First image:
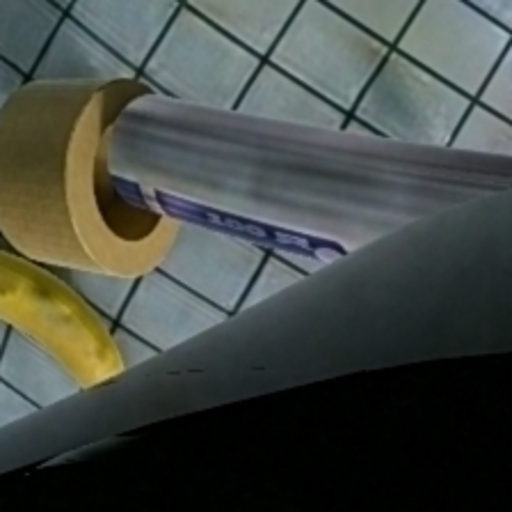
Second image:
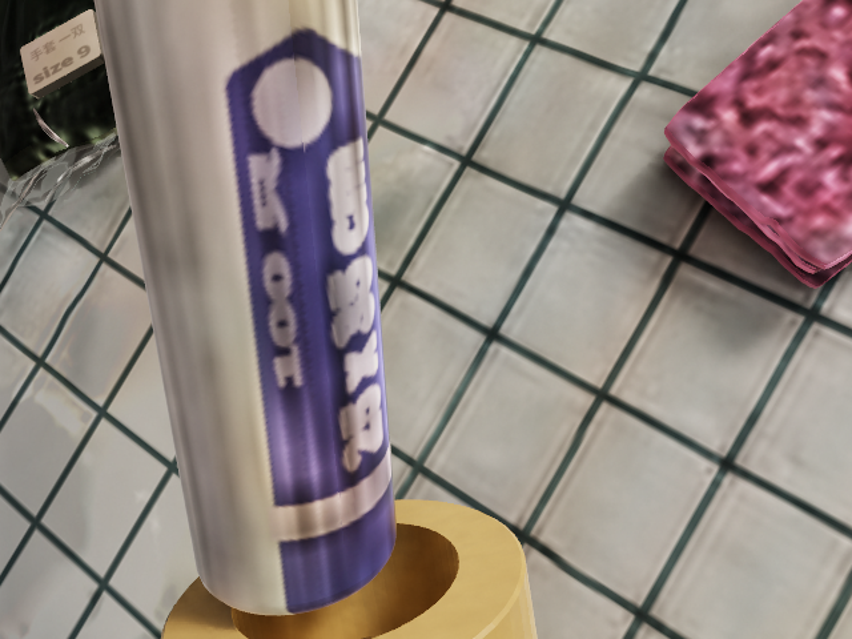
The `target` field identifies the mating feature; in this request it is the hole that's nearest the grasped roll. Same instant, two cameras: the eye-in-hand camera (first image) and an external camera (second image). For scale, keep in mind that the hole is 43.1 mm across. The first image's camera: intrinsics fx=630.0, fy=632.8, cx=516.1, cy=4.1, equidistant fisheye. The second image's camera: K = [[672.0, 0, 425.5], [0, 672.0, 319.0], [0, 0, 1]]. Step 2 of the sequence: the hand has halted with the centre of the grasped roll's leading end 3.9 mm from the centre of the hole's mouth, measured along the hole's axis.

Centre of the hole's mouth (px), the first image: [133, 178]
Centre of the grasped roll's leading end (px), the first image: [143, 149]
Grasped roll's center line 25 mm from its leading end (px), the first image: [196, 163]
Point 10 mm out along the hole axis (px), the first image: [155, 179]
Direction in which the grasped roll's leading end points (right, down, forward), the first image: [-0.98, -0.07, 0.21]
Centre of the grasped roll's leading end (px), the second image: [300, 553]
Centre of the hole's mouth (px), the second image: [347, 576]
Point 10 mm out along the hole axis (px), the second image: [337, 527]
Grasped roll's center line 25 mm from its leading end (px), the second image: [286, 439]
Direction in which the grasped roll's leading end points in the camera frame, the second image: [0.05, 0.95, 0.31]
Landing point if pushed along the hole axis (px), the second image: [304, 571]
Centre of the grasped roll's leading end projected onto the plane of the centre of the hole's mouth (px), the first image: [134, 148]
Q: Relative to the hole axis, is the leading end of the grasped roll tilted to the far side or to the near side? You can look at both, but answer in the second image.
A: Far side
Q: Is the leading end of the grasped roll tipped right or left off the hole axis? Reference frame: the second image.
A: Left
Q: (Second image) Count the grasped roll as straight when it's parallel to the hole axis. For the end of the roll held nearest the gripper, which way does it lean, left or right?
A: right
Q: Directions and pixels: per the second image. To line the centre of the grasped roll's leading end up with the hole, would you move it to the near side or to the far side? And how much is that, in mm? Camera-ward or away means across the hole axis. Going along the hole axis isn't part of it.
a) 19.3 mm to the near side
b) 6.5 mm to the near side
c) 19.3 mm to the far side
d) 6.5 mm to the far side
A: b
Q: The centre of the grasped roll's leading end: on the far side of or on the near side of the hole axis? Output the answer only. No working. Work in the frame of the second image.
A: Far side
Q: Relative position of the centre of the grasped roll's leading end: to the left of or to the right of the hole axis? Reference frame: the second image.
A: Left
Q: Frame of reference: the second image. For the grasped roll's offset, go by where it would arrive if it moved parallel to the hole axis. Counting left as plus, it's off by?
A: 7.8 mm
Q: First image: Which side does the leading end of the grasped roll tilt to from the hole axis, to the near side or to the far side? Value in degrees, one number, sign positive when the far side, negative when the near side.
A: +6.5
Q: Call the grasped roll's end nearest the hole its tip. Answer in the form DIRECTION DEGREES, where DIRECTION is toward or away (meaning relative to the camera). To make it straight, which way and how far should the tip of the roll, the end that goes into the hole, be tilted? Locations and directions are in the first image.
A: toward 6.5
